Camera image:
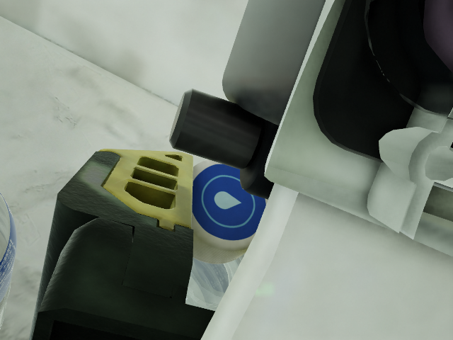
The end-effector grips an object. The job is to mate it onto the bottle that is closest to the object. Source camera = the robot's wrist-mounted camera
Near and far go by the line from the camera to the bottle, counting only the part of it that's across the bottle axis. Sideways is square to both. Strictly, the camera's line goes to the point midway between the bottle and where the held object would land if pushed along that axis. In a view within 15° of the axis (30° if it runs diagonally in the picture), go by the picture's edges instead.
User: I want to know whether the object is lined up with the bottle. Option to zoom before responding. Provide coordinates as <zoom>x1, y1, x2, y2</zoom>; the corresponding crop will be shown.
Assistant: <zoom>50, 80, 310, 340</zoom>
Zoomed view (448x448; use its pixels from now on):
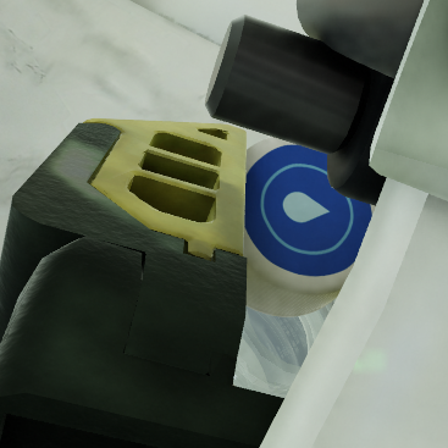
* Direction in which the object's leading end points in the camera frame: [-0.34, 0.42, 0.84]
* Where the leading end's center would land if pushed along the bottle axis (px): [273, 244]
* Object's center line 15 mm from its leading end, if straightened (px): [314, 203]
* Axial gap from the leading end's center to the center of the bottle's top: 3.6 mm
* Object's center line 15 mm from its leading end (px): [307, 208]
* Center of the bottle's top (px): [303, 307]
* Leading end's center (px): [280, 237]
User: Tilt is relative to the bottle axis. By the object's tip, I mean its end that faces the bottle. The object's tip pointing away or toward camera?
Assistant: away
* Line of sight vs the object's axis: 27°
